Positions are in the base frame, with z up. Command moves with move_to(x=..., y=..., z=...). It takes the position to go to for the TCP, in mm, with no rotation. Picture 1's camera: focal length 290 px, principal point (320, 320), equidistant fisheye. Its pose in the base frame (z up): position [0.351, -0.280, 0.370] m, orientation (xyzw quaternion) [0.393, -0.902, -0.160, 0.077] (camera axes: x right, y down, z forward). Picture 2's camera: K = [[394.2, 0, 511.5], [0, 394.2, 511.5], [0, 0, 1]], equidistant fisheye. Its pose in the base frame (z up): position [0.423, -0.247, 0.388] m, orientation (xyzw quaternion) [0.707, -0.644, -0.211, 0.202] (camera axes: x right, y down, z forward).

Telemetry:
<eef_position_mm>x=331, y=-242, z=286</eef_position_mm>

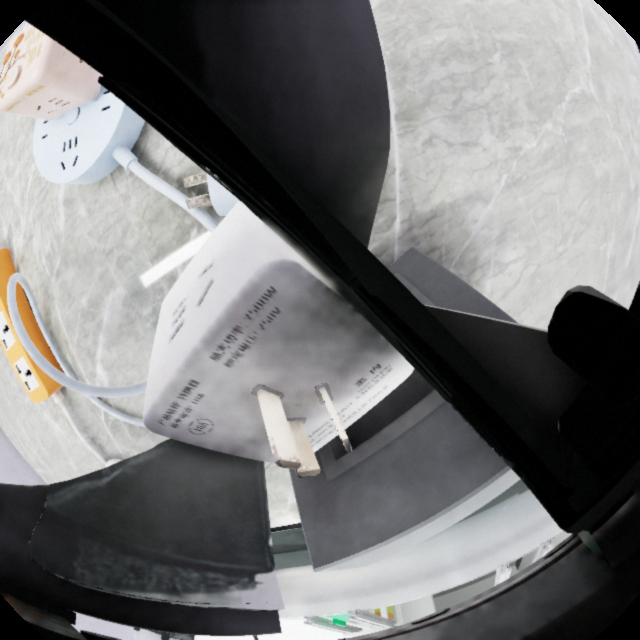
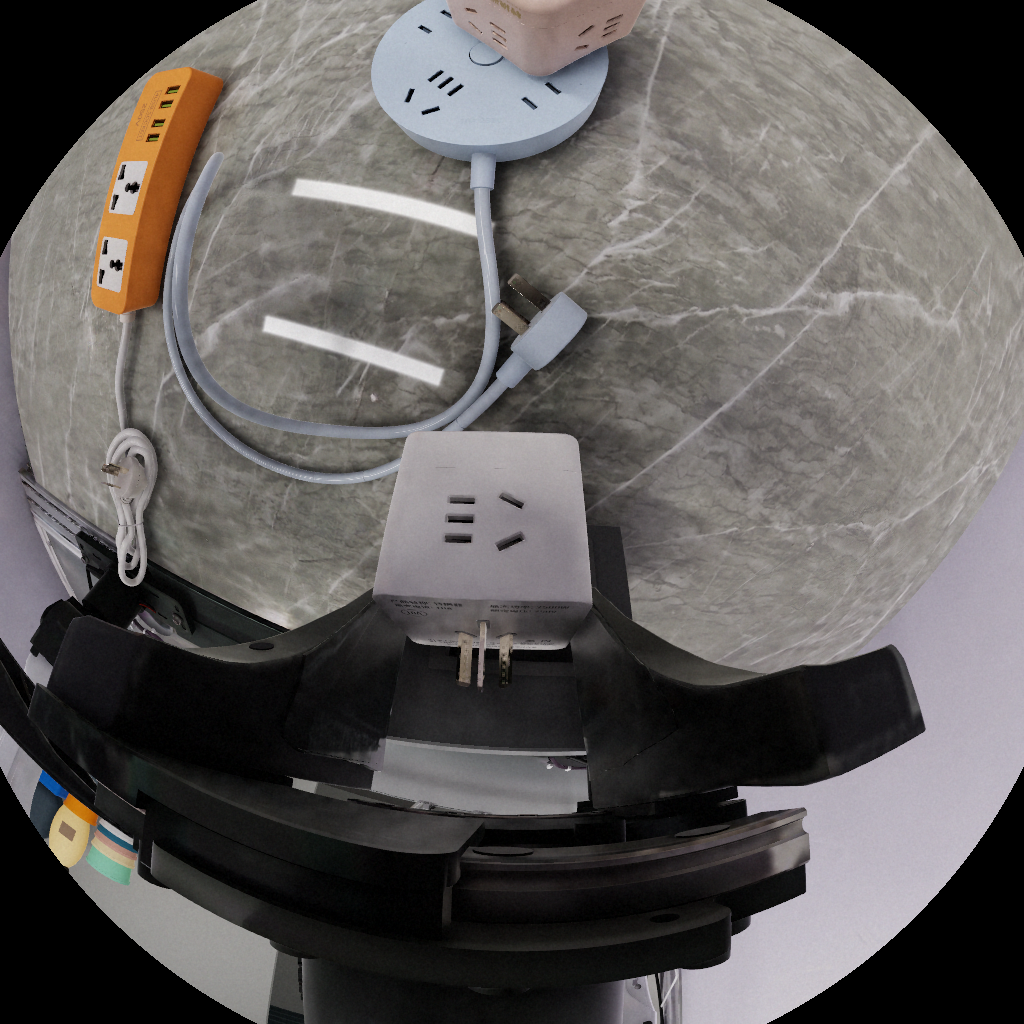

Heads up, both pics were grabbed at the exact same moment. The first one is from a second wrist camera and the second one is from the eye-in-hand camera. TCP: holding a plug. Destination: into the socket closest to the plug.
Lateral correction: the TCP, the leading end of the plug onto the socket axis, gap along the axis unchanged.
move_to(x=331, y=-255, z=285)
